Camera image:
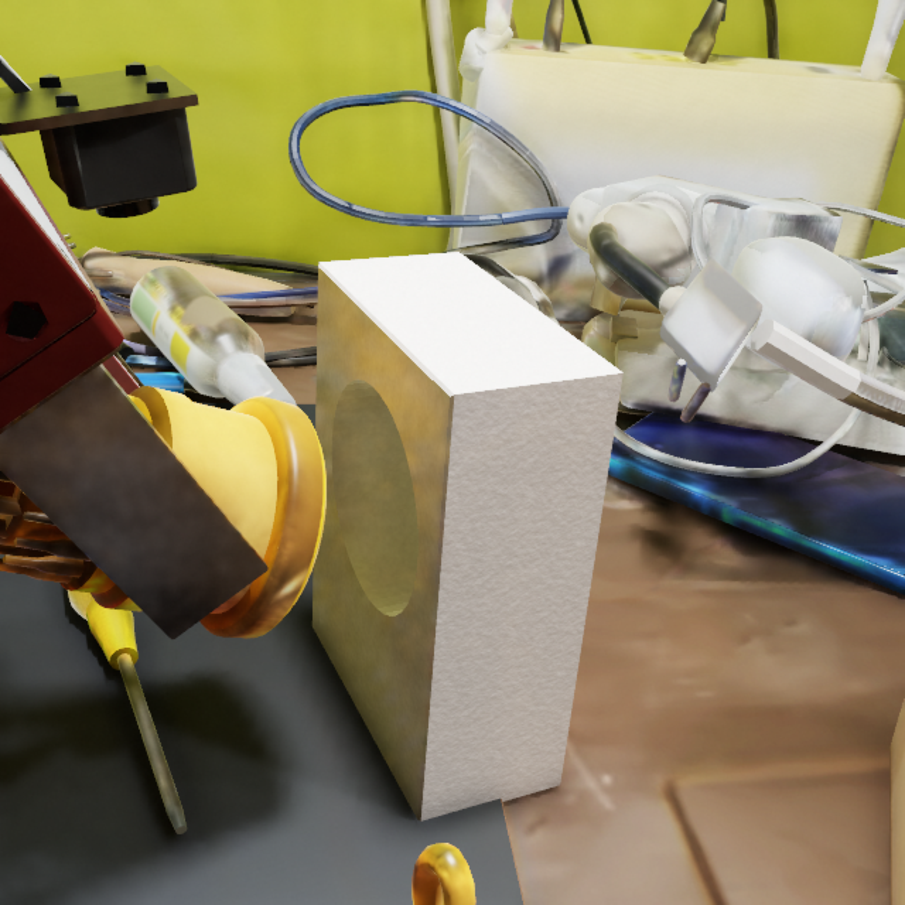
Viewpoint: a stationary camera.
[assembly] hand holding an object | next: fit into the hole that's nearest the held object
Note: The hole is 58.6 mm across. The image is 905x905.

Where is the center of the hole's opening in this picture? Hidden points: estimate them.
(371, 498)
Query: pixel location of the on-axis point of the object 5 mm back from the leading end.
(250, 516)
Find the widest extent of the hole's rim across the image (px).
239
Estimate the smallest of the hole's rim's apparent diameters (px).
79
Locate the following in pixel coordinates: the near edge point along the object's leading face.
(328, 519)
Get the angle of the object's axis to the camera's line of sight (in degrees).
63
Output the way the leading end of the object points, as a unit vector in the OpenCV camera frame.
[0.79, 0.18, 0.58]
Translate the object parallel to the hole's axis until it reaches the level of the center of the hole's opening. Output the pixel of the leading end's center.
(372, 502)
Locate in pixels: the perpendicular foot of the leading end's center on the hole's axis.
(268, 514)
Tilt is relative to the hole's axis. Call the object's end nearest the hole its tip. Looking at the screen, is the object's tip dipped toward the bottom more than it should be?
Yes
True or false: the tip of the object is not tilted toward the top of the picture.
True
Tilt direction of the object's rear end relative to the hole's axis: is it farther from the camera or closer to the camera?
Closer
